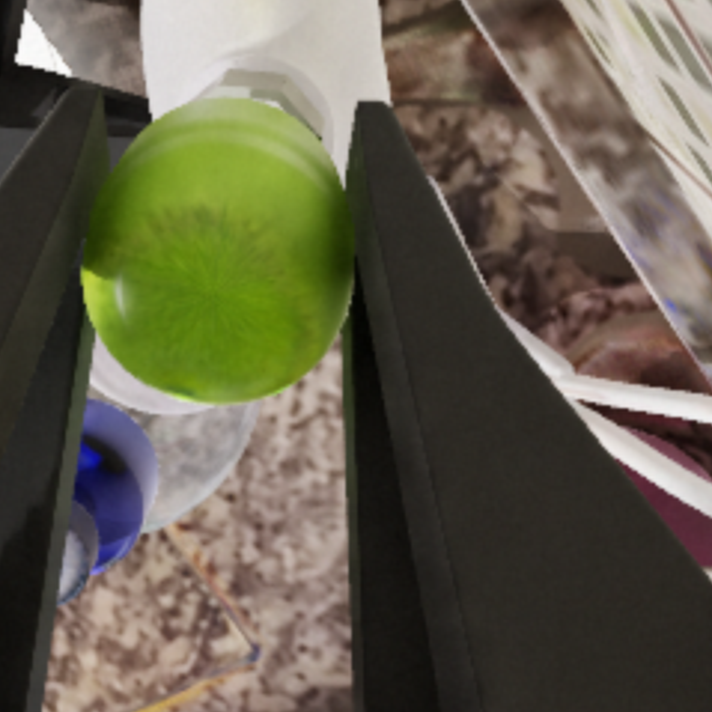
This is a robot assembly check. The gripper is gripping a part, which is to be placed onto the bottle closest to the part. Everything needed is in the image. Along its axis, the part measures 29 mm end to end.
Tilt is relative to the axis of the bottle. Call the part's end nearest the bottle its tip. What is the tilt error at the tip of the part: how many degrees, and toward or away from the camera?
4° away from the camera
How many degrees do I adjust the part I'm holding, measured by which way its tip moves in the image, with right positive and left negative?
3°
